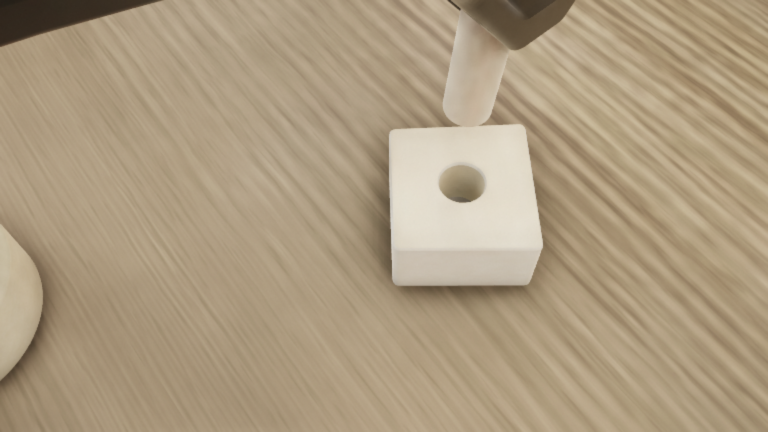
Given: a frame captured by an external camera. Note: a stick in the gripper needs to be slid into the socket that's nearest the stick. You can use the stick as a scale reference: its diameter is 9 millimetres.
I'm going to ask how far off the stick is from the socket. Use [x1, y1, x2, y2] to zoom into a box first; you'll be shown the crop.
[360, 0, 600, 240]
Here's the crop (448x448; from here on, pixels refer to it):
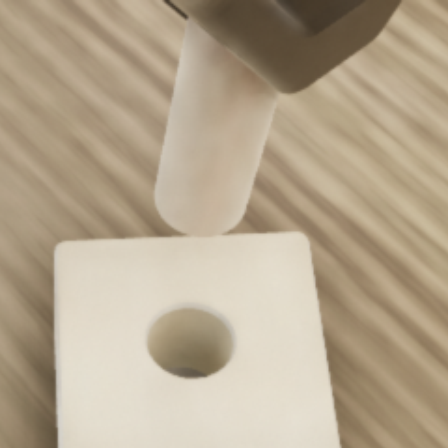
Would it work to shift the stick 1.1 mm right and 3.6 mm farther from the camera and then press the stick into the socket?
Not yet. That move goes the wrong way. Swing the stick's rear end 4° left and 2° farther from the camera, pivoting on its leading end. Shift the stick 1.1 mm right and 3.6 mm closer to the camera. Then guide it straight in.
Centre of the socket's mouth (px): (190, 338)
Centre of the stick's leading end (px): (199, 201)
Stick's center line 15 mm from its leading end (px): (224, 97)
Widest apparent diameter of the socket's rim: 89 px
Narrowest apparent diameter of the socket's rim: 72 px
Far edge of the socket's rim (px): (195, 302)
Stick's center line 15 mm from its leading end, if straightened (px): (214, 91)
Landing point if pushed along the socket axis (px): (184, 310)
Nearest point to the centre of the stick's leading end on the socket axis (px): (206, 231)
